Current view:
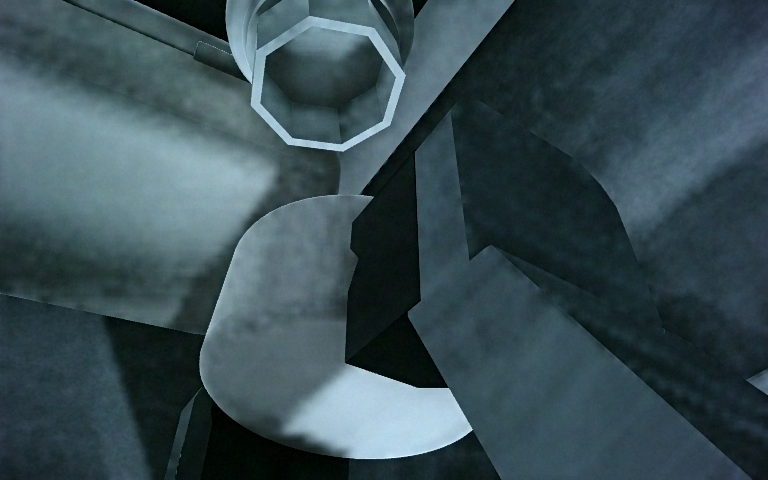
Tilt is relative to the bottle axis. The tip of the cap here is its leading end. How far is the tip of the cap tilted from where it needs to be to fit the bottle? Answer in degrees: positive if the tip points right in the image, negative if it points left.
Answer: +11°
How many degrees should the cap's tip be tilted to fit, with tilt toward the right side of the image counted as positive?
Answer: -11°
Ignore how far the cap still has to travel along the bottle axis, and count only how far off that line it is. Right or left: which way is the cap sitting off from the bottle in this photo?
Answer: right
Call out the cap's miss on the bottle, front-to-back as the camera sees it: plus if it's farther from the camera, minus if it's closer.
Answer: +3.3 mm
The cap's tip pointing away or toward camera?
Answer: away
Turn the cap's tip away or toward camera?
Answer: toward
